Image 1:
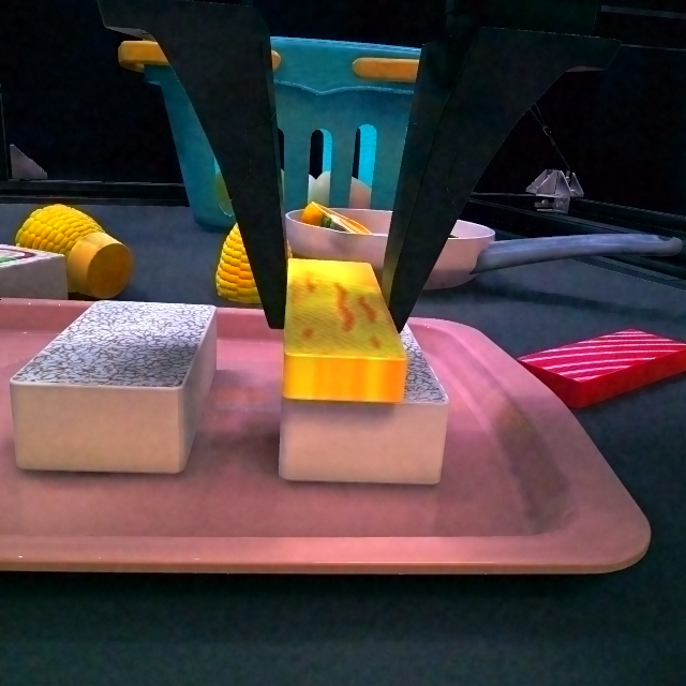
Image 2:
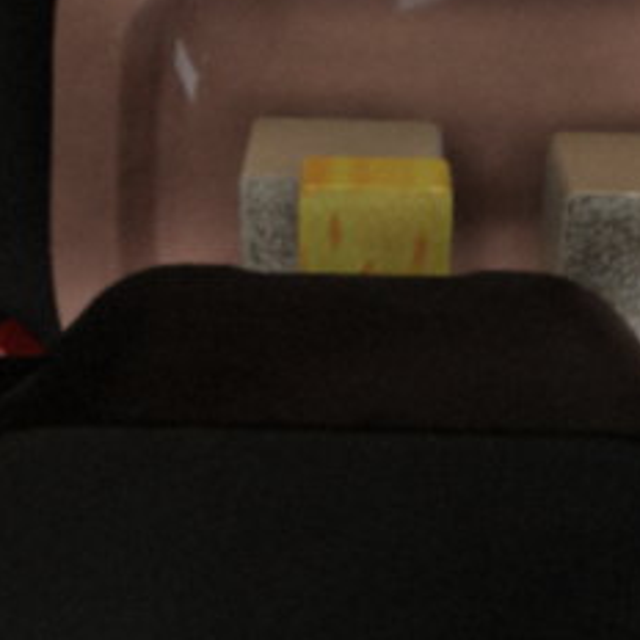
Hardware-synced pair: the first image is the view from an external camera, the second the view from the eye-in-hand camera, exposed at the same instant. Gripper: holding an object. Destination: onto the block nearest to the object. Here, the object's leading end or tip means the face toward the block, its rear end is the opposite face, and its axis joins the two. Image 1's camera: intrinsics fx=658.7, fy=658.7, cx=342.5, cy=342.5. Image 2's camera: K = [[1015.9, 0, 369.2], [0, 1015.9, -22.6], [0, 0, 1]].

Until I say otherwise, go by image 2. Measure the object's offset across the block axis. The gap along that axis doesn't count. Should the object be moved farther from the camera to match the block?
Yes
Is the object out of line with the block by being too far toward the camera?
Yes
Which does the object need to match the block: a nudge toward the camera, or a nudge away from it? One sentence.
It needs a nudge away from the camera.
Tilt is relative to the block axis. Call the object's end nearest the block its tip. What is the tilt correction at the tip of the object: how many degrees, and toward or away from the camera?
3° toward the camera
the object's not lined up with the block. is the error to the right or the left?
to the right
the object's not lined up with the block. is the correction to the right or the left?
to the left
